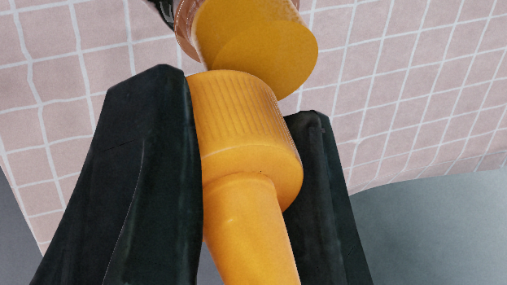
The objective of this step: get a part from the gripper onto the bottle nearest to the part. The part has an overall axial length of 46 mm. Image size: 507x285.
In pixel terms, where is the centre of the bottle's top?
(265, 67)
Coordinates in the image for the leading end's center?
(206, 125)
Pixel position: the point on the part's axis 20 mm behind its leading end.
(232, 198)
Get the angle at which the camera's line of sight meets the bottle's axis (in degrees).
47
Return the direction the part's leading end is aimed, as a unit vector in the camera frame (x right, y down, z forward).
[-0.29, -0.69, 0.66]
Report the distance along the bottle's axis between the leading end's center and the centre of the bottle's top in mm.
8.2 mm
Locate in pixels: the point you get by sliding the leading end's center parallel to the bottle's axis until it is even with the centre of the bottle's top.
(195, 99)
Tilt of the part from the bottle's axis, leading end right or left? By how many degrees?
2 deg right
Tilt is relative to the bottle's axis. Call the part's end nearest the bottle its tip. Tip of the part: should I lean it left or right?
Left.
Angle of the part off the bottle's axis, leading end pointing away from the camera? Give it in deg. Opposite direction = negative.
1
